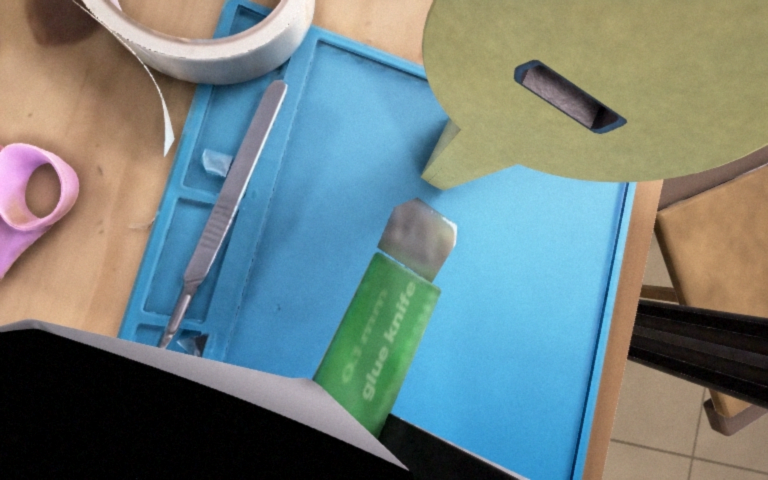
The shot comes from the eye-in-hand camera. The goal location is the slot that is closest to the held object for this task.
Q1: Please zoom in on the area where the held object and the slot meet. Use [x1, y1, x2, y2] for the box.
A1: [300, 0, 760, 460]
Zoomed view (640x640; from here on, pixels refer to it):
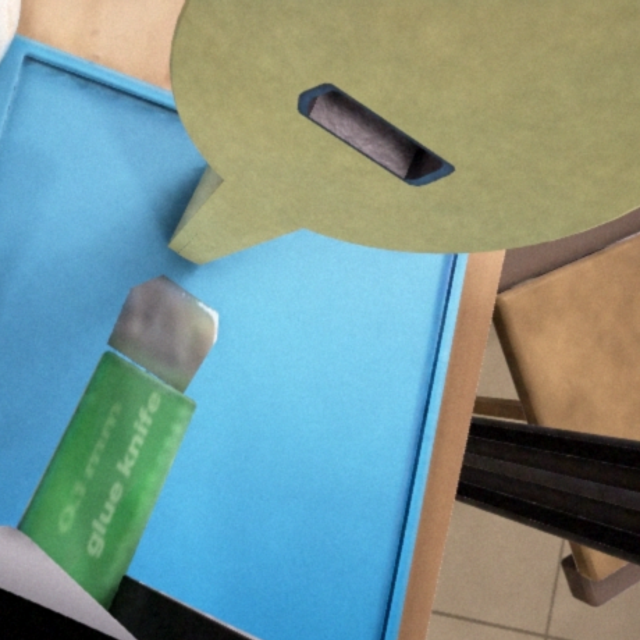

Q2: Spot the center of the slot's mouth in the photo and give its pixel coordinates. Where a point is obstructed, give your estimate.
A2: (371, 137)

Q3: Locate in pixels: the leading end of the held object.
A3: (189, 289)

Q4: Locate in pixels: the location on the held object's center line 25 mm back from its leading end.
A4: (135, 402)

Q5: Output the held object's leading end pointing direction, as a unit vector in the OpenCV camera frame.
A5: [0.44, -0.89, 0.14]

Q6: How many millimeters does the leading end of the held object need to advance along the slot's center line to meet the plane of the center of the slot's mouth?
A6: 33 mm

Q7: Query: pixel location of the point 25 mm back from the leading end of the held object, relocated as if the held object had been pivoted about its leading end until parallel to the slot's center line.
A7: (134, 402)

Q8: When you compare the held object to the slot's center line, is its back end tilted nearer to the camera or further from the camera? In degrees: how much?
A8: 1° nearer

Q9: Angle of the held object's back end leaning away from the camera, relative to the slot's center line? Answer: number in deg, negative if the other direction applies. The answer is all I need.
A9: -1

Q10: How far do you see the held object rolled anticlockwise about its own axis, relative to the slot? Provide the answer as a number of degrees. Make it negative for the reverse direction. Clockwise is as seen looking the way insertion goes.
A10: 1

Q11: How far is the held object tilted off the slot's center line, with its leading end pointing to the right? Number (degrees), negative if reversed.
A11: -1

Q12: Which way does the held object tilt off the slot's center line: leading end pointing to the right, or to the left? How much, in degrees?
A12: 1° left

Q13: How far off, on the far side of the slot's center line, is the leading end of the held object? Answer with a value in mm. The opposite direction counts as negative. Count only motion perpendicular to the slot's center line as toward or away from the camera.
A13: 14

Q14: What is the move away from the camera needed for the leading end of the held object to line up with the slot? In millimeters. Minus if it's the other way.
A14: -14

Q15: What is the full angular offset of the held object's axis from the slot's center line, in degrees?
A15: 1
